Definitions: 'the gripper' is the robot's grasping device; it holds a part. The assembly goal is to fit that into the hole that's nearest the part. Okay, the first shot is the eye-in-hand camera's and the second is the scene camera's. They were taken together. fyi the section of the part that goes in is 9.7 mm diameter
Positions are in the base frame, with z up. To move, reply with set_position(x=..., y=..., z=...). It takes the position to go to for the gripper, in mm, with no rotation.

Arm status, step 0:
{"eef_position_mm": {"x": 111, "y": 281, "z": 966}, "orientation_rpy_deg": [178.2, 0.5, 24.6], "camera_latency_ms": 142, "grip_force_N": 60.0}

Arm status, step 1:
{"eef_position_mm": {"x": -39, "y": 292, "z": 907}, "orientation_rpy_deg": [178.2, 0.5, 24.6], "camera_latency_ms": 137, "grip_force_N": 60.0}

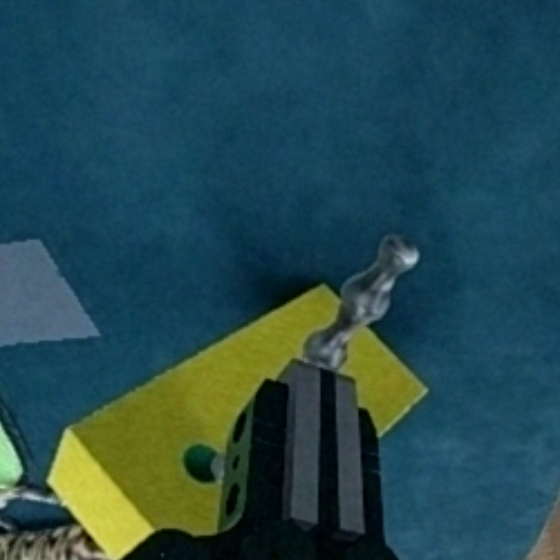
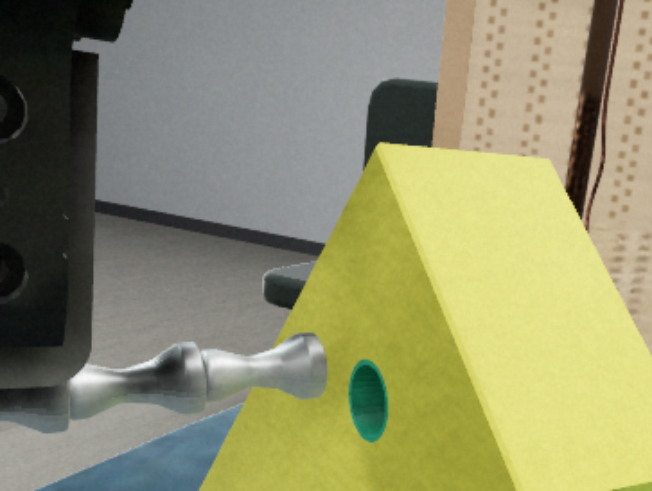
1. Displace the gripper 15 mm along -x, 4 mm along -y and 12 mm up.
set_position(x=-54, y=288, z=919)
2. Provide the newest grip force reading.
60.0 N
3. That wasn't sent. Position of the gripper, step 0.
{"x": 111, "y": 281, "z": 966}
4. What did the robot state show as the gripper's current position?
{"x": -39, "y": 292, "z": 907}
